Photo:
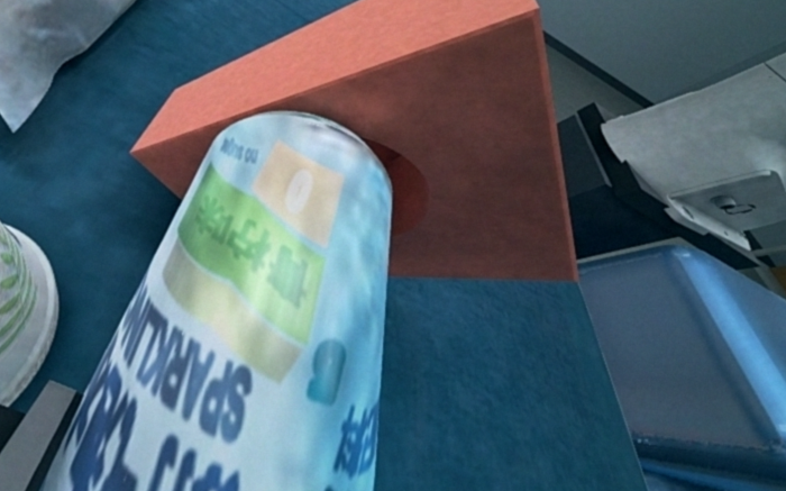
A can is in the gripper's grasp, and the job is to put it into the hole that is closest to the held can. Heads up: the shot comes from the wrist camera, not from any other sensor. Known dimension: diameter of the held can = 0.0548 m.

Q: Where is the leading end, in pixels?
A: (298, 166)

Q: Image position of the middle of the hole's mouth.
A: (332, 194)

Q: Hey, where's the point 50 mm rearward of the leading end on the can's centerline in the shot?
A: (250, 337)

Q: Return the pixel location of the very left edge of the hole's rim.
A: (250, 175)

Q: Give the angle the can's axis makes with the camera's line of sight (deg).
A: 53 degrees

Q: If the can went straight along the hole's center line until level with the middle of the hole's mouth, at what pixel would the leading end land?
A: (299, 163)

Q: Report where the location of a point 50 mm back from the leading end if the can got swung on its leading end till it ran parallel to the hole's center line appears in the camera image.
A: (252, 336)

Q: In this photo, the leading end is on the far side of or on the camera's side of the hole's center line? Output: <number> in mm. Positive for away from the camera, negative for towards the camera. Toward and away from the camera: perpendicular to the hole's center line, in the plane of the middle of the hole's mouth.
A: -12.3

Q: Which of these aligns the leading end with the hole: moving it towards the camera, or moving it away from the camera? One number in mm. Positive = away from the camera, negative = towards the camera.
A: +12.3

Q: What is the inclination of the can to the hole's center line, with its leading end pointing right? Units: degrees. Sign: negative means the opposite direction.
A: +1

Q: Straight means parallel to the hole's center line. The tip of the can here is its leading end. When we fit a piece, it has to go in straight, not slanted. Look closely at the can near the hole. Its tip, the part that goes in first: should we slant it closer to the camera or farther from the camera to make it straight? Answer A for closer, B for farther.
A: B

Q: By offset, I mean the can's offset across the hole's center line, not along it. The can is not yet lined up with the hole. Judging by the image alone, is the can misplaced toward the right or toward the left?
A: Toward the left

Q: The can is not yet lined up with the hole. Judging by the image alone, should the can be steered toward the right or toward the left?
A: Toward the right
